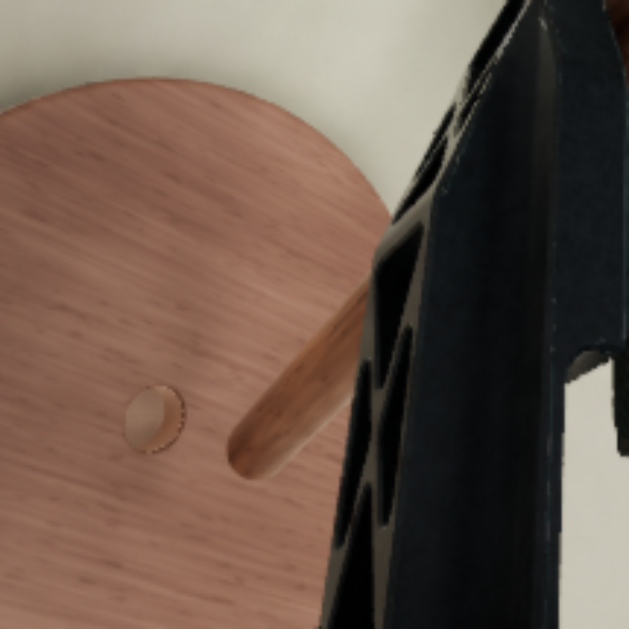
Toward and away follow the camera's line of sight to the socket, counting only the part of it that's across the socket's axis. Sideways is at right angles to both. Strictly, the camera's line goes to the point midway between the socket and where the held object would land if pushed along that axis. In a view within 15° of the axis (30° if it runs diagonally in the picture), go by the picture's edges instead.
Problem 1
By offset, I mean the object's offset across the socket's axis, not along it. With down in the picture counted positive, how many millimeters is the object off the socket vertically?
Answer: 2 mm
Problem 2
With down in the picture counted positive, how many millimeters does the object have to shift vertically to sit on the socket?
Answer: -2 mm
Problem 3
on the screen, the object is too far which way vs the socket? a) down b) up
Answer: a
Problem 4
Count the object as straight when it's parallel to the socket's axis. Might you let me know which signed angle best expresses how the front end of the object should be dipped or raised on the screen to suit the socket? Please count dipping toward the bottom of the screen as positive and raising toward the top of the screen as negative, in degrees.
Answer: -18°
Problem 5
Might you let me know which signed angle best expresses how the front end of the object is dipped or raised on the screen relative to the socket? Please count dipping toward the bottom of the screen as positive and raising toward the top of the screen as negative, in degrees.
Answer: +18°
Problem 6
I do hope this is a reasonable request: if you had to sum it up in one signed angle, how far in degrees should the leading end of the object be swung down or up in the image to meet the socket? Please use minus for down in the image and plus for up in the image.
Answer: +18°
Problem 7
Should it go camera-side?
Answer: Yes.
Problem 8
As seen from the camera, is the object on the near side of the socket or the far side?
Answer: far
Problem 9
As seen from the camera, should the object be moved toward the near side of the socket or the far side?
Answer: near
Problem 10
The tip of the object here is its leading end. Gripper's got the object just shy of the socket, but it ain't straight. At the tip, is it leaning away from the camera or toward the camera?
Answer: Away
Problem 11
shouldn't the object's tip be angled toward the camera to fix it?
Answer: yes
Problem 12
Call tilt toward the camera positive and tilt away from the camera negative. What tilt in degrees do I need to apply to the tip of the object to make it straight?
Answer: +17°
